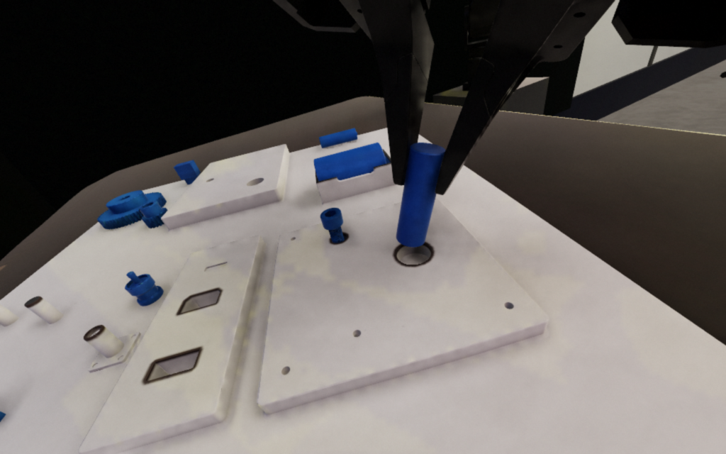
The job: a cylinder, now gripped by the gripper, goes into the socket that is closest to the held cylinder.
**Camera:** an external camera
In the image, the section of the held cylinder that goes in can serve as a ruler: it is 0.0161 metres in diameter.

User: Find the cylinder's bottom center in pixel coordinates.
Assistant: [410, 238]
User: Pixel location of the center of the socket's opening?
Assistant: [413, 252]
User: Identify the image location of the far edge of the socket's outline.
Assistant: [412, 242]
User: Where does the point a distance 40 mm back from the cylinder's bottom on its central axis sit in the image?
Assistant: [424, 167]
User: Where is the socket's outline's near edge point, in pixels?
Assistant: [414, 264]
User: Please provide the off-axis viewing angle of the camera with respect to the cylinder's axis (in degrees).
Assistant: 54°
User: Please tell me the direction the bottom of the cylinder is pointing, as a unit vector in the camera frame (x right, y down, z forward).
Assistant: [-0.06, 0.82, 0.57]
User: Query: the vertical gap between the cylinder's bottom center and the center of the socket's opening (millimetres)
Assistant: 6.1 mm
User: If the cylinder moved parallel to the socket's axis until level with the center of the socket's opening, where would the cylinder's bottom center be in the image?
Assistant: [411, 247]
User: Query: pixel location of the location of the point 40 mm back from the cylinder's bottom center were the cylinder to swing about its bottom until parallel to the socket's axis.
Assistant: [401, 169]
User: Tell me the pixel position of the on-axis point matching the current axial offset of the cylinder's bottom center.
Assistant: [412, 243]
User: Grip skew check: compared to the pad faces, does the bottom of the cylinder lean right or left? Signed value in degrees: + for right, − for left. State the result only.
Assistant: -1
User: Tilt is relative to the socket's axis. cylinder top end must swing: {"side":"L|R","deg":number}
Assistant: {"side":"L","deg":15}
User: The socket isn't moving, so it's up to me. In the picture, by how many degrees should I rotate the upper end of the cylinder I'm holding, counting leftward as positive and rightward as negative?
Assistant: 15°
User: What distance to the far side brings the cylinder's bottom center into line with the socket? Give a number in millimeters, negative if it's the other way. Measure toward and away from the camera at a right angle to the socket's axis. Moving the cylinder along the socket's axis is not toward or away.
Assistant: -4.5
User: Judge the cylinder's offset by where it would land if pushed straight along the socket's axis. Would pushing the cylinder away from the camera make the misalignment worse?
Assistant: Yes
